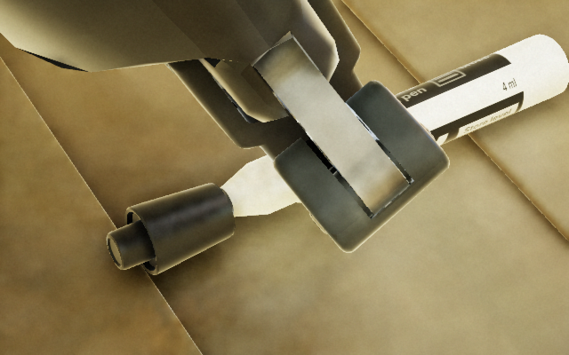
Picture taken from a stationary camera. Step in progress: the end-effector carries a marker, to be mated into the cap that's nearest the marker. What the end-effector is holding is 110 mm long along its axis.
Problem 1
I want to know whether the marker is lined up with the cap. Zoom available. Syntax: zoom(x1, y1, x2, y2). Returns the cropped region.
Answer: zoom(190, 130, 300, 240)
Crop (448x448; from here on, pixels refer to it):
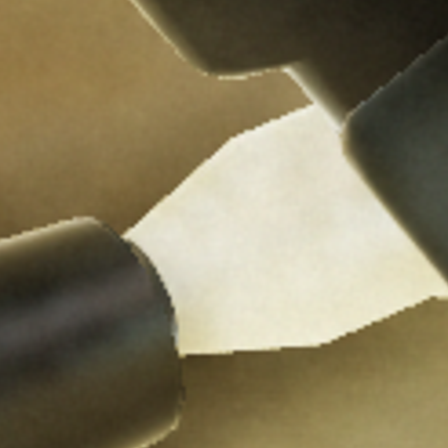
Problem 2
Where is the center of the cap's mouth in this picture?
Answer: (121, 327)
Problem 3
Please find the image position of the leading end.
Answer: (145, 297)
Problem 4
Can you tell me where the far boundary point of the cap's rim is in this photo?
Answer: (84, 341)
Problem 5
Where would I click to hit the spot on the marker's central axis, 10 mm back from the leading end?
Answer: (279, 240)
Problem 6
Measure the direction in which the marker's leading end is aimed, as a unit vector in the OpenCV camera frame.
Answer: [-0.84, 0.36, -0.41]
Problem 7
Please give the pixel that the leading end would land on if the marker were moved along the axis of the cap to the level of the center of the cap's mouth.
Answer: (121, 306)
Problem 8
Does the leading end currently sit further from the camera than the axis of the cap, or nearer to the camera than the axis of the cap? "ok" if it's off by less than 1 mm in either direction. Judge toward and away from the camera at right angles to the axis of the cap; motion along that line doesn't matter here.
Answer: Nearer
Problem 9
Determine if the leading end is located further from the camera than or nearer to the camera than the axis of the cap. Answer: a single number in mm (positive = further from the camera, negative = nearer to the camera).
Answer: -1.5
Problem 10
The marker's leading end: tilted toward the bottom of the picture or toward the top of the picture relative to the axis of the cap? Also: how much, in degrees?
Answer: Down, 1.4°
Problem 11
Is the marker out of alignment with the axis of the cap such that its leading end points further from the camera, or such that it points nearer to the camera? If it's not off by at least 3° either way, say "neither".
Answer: neither
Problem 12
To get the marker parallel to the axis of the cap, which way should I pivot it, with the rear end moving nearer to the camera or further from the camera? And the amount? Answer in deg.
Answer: Nearer, 0.6°
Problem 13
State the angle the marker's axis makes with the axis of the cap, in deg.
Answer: 1.5°
